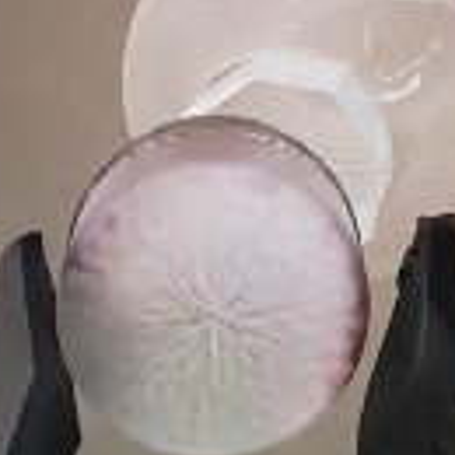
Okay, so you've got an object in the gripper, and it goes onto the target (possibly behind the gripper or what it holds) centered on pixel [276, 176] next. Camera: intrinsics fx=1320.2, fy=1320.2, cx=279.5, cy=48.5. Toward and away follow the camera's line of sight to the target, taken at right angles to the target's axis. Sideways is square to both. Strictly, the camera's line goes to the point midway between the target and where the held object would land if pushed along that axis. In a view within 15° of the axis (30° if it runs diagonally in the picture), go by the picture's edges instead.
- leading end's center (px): [215, 259]
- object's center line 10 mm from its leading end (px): [217, 284]
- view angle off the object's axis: 15°
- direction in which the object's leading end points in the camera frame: [-0.07, -0.11, 0.99]
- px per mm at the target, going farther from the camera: 8.0
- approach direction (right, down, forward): [0.09, -0.12, 0.99]

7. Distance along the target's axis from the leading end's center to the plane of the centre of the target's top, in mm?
Hard to tell when looking along the axis: about 7 to 24 mm. A look from the side would help.
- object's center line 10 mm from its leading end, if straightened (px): [201, 285]
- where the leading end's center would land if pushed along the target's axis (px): [228, 233]

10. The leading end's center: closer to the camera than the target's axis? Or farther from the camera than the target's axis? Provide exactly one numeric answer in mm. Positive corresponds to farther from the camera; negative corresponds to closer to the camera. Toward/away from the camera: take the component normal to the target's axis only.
+9.1

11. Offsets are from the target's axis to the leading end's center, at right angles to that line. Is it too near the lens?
No

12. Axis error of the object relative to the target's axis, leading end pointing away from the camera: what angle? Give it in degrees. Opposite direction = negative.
+5

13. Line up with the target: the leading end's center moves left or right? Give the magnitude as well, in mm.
2.4 mm right

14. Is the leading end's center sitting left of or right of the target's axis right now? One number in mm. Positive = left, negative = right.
+2.4

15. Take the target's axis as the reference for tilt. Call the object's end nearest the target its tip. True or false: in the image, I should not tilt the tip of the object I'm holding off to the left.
True

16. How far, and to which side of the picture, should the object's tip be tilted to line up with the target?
8° to the right
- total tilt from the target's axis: 9°
